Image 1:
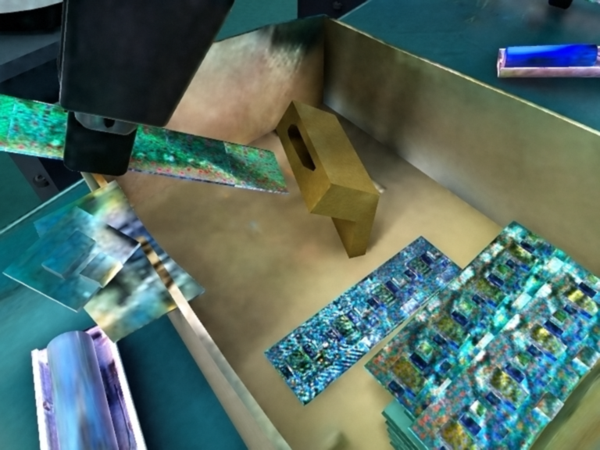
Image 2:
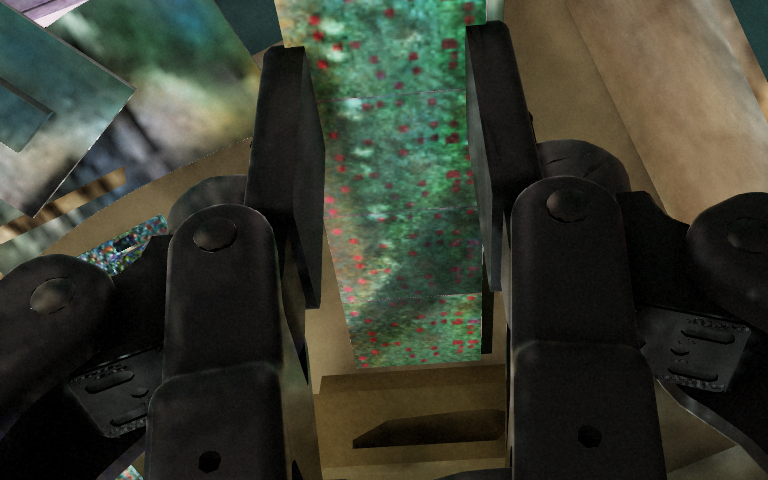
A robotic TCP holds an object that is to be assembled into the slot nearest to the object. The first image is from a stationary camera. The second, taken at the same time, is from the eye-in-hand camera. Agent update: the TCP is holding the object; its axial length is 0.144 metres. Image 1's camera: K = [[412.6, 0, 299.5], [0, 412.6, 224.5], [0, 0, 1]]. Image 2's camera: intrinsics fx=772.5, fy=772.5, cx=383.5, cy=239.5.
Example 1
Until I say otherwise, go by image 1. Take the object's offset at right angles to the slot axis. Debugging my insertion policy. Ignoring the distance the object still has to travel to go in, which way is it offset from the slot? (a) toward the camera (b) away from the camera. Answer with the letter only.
b
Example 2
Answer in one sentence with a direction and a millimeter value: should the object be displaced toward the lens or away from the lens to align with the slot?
It should be displaced 9.5 mm toward the lens.
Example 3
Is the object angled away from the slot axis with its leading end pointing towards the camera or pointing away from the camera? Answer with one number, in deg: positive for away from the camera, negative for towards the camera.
-1
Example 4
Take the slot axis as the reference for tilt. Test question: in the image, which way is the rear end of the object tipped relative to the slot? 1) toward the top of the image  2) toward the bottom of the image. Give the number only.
2
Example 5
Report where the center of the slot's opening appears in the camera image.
[300, 148]
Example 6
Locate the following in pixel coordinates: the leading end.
[278, 172]
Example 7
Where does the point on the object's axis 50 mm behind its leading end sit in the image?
[182, 154]
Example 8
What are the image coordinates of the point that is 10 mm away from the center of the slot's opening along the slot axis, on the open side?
[283, 143]
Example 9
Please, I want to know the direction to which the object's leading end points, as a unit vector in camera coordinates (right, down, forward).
[0.84, 0.09, 0.53]
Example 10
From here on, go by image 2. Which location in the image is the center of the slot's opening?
[430, 428]
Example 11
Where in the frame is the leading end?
[424, 357]
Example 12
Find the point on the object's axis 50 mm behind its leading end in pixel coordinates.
[411, 226]
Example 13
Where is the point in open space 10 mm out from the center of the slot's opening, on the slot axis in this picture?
[428, 410]
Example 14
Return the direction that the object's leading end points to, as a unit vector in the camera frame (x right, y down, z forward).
[0.09, 0.64, 0.76]
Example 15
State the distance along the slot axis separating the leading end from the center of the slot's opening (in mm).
3.1 mm
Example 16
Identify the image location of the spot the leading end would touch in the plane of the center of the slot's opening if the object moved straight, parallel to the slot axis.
[424, 363]
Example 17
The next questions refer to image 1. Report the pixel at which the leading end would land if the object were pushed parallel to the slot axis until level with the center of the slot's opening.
[283, 173]
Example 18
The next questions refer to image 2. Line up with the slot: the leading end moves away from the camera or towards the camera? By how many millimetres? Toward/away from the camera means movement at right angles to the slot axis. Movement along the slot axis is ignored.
Towards, 17.3 mm
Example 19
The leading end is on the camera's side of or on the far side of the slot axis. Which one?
Far side
